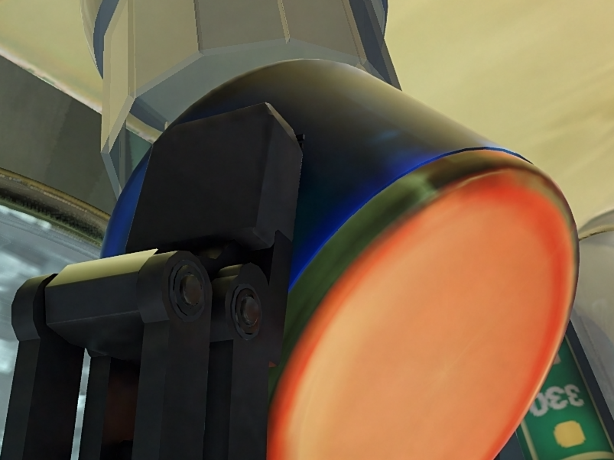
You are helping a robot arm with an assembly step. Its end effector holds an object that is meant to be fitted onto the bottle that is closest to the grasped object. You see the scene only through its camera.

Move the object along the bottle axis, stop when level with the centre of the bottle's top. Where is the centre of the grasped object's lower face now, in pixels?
[259, 155]

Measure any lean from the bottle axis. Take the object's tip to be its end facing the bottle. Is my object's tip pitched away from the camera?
Yes.

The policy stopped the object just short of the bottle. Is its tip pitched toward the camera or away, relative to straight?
Its tip is pitched away from the camera.

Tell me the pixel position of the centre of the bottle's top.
[261, 155]

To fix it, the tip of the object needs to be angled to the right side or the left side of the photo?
It needs to be angled to the right side.

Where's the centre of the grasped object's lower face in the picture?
[271, 233]

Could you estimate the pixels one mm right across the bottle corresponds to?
5.5

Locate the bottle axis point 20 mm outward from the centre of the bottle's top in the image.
[274, 244]

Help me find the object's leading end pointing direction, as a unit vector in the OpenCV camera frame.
[-0.62, -0.33, 0.71]

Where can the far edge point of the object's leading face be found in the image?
[309, 353]

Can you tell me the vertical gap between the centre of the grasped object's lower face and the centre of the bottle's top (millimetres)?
17.9 mm
